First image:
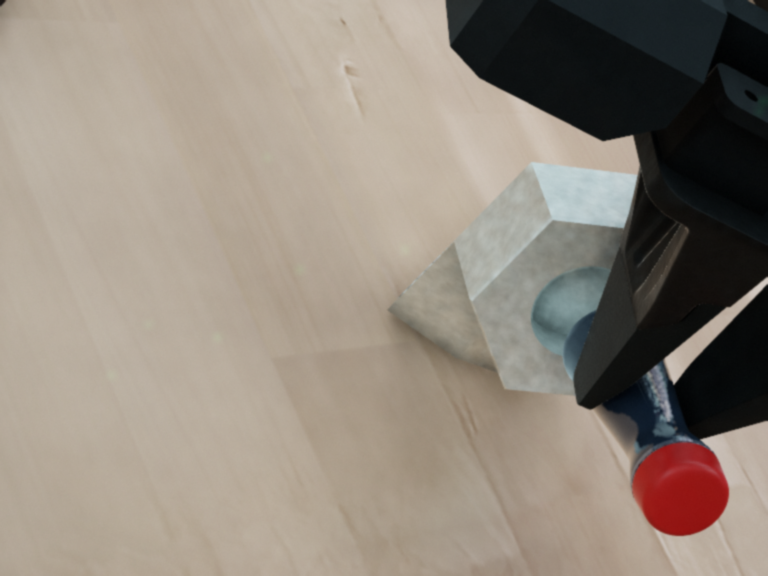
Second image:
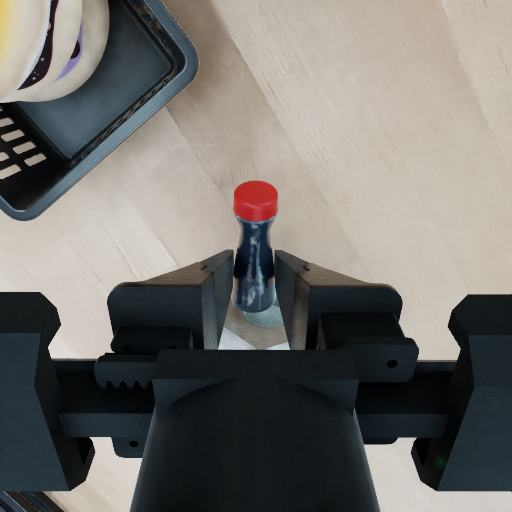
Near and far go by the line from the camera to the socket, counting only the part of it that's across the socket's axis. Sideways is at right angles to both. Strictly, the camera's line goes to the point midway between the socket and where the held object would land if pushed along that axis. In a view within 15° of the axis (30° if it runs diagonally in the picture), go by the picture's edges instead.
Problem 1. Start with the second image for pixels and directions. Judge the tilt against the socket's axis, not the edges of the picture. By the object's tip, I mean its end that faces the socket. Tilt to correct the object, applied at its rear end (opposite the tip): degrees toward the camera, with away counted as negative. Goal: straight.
-5°
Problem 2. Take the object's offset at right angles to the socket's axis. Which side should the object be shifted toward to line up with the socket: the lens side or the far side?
the lens side
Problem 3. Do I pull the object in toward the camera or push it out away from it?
Pull it in toward the camera, 3 mm.
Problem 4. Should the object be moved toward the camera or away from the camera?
toward the camera
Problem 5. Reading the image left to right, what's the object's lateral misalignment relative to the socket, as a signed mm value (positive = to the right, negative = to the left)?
-7 mm
